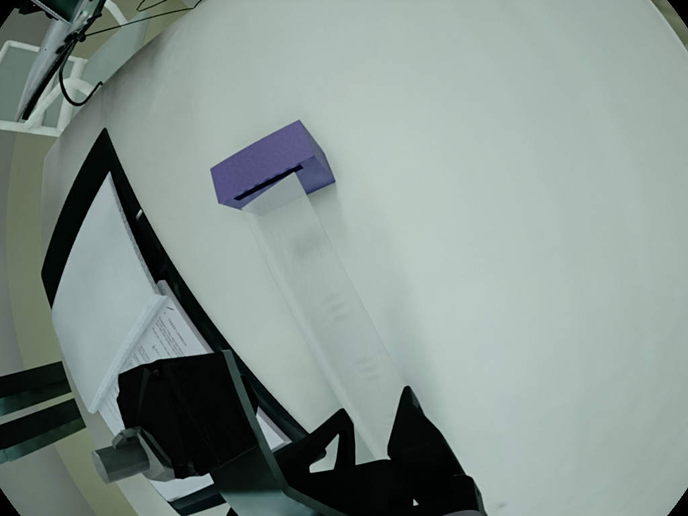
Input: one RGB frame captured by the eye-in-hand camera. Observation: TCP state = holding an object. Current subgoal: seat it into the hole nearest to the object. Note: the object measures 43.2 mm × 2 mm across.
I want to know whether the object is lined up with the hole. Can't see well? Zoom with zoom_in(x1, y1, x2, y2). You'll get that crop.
zoom_in(110, 70, 440, 400)
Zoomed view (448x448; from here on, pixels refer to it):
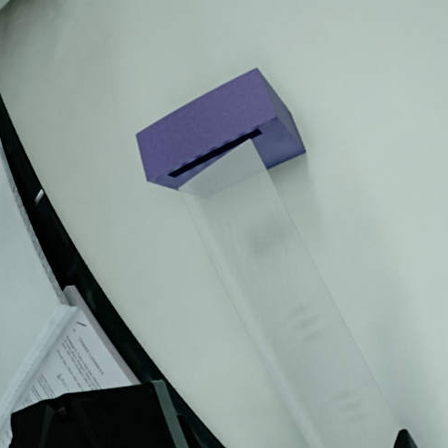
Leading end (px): (213, 164)
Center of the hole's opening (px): (213, 154)
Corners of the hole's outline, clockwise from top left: (166, 175), (257, 128), (263, 133), (174, 177)
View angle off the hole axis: 67°
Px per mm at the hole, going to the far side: 0.9
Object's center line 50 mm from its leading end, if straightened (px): (247, 265)
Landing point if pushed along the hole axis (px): (211, 159)

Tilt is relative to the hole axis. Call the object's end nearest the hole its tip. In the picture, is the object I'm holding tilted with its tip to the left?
Yes

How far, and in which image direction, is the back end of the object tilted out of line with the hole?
7° to the right

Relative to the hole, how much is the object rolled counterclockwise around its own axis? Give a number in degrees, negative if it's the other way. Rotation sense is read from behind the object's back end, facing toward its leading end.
4

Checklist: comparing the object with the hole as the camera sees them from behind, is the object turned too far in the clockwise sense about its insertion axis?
No

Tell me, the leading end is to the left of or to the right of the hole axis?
Left

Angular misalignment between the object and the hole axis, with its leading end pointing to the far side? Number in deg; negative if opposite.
1

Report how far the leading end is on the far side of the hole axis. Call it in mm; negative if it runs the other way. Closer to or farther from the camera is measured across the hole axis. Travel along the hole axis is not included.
6.0
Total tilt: 7°
